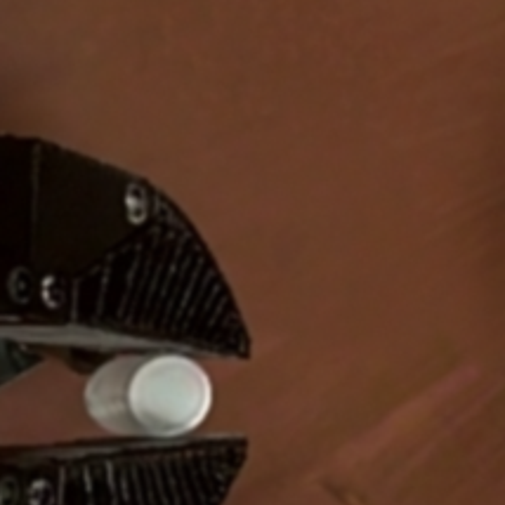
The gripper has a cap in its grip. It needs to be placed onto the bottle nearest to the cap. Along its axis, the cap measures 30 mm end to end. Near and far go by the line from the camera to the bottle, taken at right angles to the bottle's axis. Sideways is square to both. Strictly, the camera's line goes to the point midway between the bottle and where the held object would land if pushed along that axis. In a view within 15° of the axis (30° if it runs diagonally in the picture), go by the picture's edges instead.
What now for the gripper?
Tilt the cap's back end 7.3 degrees toward the bottom of the picture and 16.3 degrees to the far side, pivoting on its leading end. Move the cap 0.6 cm toward the top of the picture and 0.4 cm to the near side. Then slide it straight on.
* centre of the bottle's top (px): (90, 349)
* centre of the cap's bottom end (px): (126, 395)
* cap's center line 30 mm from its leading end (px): (169, 395)
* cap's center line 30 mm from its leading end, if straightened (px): (199, 431)
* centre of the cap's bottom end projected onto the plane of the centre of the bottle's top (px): (94, 379)
